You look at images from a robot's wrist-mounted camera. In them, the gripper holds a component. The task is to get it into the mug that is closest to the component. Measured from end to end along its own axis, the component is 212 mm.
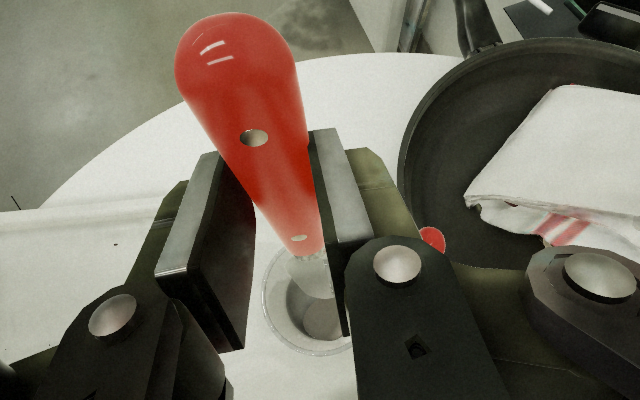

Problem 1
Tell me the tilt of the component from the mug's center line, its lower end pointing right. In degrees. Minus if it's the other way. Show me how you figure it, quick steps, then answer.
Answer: Lower end at (326,298)
50 mm back along its center line: (320,282)
If it were straight, that would be at (323,292)
The difference has a component of 3.0 px left
At about 1.85 px/mm, that's 3.0 / 1.85 = 1.6 mm
Its back end leans asin(1.6 / 50) = 2° that way, so its lower end points right
Final answer: 2
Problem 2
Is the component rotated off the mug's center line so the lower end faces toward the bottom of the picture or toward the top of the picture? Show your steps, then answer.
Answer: Lower end at (326,298)
50 mm back along its center line: (320,282)
If it were straight, that would be at (323,292)
The difference has a component of 9.9 px toward the top of the picture
At about 1.91 px/mm, that's 9.9 / 1.91 = 5.2 mm
Its back end leans asin(5.2 / 50) = 6° that way, so its lower end points toward the bottom of the picture
Final answer: down
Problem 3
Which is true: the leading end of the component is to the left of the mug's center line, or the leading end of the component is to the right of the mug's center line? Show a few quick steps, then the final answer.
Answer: Lower end at (326,298), mug at (319,291)
Gap along the axis ≈ 2.5 mm
Pushed straight in, it lands at (327,298)
Its miss has a component of 7.6 px right
Scale that way ≈ 1.47 px/mm
Offset = 7.6 / 1.47 = 5.2 mm
Final answer: right
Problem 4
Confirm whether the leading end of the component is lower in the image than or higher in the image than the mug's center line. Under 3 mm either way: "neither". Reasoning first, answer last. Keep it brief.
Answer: Lower end at (326,298), mug at (319,291)
Gap along the axis ≈ 2.5 mm
Pushed straight in, it lands at (327,298)
Its miss has a component of 6.5 px toward the bottom of the picture
Scale that way ≈ 1.52 px/mm
Offset = 6.5 / 1.52 = 4.3 mm
Final answer: lower
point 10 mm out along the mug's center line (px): (318,290)
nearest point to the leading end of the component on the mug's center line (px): (319,291)
